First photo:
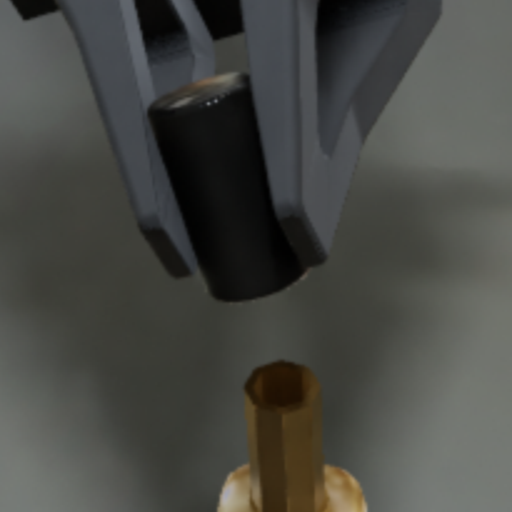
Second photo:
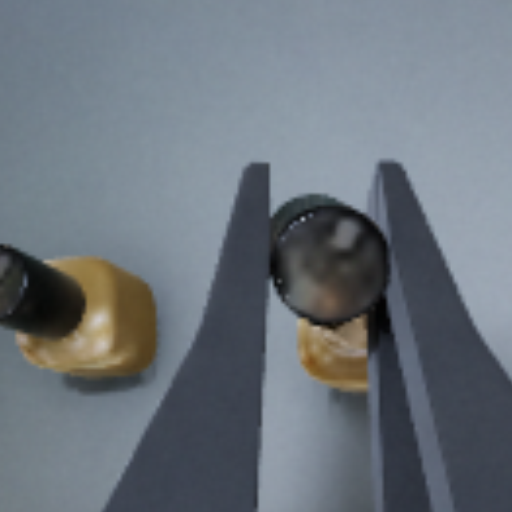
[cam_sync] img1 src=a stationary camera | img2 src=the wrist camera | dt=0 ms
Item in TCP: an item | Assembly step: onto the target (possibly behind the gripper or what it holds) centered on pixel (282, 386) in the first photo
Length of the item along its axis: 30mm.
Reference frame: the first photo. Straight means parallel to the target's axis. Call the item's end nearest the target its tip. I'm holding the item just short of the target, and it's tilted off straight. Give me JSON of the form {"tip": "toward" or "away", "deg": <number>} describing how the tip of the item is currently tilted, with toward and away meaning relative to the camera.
{"tip": "toward", "deg": 20}
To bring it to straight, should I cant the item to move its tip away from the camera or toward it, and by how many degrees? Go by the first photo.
Tip away from the camera, 20°
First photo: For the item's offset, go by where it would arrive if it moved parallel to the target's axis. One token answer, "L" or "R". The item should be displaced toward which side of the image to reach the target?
R
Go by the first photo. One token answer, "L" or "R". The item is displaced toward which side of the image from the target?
L
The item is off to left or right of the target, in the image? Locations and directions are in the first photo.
Left
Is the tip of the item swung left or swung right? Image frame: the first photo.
It's swung right.
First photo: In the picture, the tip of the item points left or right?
right
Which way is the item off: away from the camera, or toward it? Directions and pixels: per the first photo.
toward
